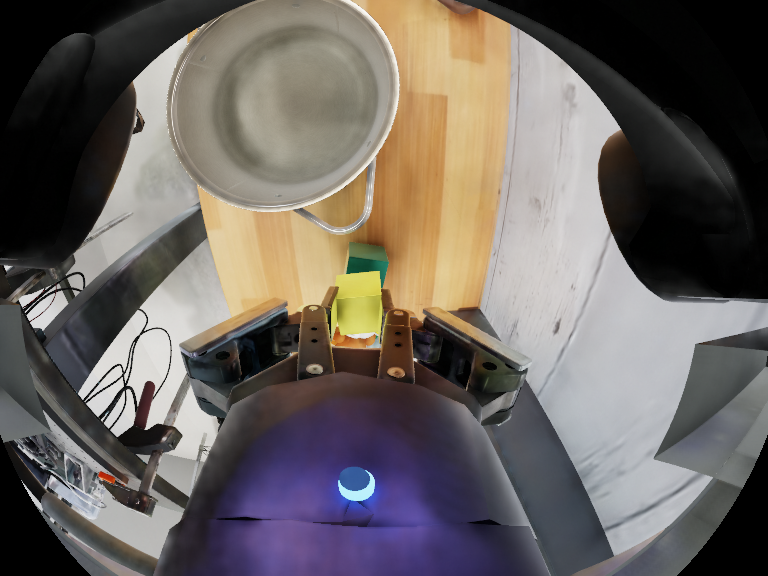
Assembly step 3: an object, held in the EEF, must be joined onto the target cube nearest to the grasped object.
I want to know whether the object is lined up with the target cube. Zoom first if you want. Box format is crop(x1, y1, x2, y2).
crop(310, 240, 410, 340)
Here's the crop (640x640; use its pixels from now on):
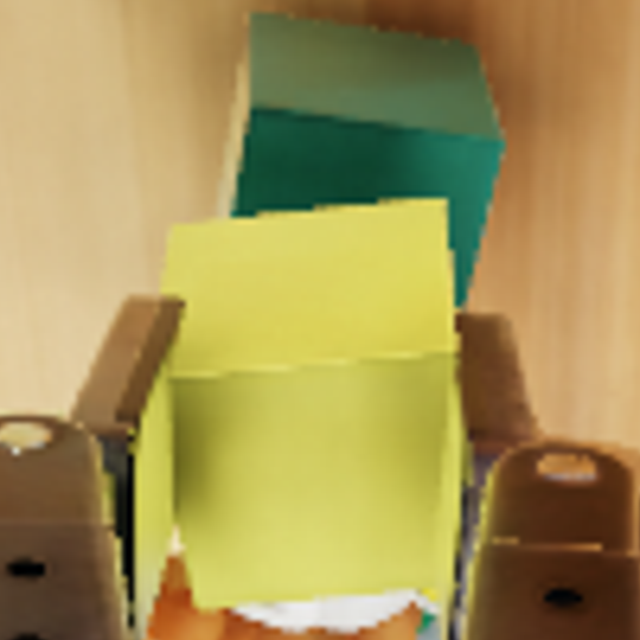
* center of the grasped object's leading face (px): (323, 323)
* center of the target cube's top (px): (355, 237)
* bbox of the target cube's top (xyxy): [210, 104, 508, 359]
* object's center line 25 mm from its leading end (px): (318, 463)
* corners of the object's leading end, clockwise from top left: (169, 222), (443, 194), (466, 416), (213, 440)
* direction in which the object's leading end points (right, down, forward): [-0.05, -0.54, 0.84]
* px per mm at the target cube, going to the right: 8.7
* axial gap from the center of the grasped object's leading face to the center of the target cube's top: 14.1 mm
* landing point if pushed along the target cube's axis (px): (318, 259)
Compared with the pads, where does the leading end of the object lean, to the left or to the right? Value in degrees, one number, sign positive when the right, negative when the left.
1
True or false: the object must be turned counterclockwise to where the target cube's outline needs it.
False
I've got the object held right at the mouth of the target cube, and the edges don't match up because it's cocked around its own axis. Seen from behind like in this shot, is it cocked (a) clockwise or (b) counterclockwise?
b
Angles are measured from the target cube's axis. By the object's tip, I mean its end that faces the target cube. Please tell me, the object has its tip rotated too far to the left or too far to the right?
Too far to the right.
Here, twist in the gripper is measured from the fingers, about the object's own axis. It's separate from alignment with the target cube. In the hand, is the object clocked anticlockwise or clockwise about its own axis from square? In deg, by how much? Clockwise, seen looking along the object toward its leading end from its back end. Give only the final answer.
anticlockwise, 10 degrees
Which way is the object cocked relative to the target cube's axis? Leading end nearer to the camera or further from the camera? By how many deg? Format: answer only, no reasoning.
nearer, 1 degree
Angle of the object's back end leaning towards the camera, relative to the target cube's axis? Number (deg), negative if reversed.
-1
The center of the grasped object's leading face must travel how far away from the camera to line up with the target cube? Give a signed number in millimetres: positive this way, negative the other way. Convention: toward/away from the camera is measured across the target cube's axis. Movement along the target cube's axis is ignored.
-2.4
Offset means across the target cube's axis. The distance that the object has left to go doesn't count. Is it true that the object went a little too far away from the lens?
Yes
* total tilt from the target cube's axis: 3 degrees
